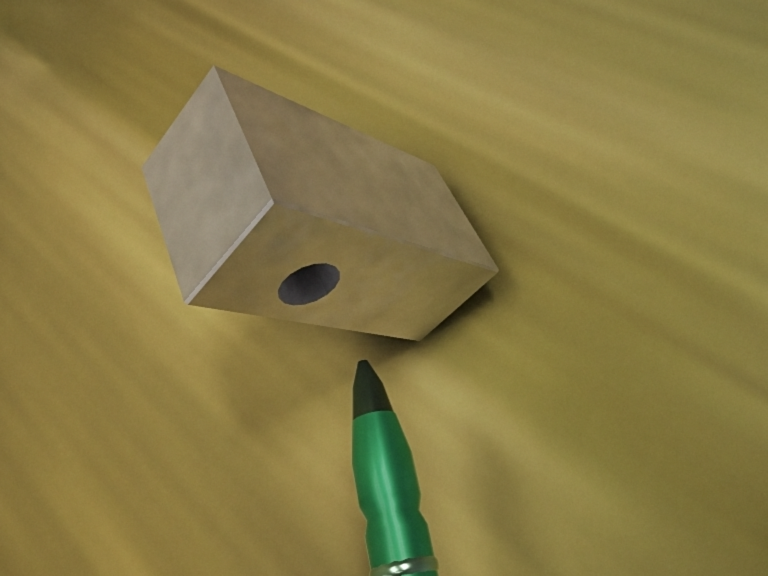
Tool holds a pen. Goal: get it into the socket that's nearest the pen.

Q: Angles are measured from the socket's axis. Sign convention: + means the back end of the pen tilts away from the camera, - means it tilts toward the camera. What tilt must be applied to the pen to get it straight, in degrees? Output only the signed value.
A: -4.3
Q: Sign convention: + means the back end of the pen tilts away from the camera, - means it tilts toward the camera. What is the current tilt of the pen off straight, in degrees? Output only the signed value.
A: +4.3
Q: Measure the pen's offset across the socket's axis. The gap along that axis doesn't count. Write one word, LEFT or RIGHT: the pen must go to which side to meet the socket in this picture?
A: LEFT
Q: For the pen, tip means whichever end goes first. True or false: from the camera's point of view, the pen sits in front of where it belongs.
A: False
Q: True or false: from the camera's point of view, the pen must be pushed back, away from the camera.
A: False
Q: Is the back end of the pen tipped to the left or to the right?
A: left
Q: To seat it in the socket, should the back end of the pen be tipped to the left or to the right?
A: right
